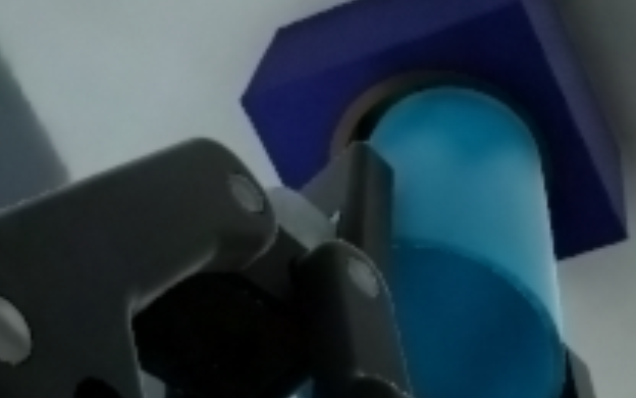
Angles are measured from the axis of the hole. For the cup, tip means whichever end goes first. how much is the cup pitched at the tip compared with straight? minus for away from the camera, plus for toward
+2°

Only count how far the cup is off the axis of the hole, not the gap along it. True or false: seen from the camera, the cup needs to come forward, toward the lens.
False

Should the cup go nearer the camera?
No

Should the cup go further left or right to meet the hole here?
left

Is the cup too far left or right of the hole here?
right
